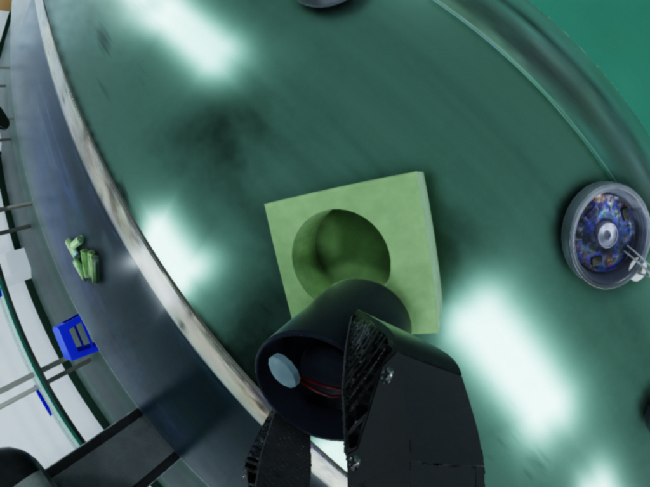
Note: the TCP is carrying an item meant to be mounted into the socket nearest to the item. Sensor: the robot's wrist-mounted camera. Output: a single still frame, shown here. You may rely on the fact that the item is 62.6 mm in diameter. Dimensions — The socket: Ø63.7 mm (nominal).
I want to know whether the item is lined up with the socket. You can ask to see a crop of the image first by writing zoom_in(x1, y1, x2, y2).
zoom_in(210, 150, 520, 460)
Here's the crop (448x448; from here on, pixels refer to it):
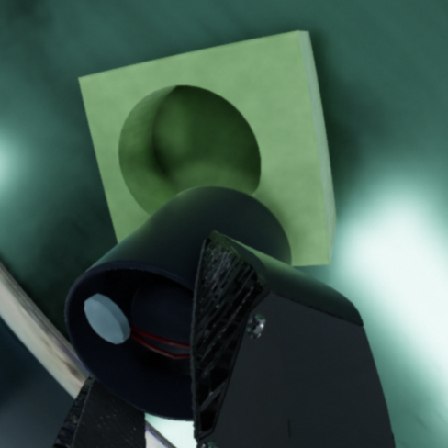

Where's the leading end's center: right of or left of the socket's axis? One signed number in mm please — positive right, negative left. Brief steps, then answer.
Leading end at [220, 252], socket at [185, 161]
Gap along the axis ≈ 2.8 mm
Pushed straight in, it lands at [222, 249]
Its miss has a component of 39.7 px right
Scale that way ≈ 2.27 px/mm
Offset = 39.7 / 2.27 = 17.5 mm
Final answer: 17.5

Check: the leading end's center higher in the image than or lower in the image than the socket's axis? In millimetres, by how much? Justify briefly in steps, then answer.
Leading end at [220, 252], socket at [185, 161]
Gap along the axis ≈ 2.8 mm
Pushed straight in, it lands at [222, 249]
Its miss has a component of 81.8 px down in the image
Scale that way ≈ 2.18 px/mm
Offset = 81.8 / 2.18 = 37.5 mm
Final answer: lower, 37.5 mm

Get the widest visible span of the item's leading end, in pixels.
143 px

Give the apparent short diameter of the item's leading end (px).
121 px

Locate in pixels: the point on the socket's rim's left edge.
[118, 153]

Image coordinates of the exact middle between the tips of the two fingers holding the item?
[167, 285]

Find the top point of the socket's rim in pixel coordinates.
[186, 85]

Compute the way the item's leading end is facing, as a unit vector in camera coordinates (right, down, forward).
[0.40, -0.22, 0.89]

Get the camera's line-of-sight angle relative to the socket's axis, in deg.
27 degrees

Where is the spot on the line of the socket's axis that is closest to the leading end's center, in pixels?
[183, 163]

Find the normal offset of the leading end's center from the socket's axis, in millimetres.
41.4 mm

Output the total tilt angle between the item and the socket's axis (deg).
0 degrees
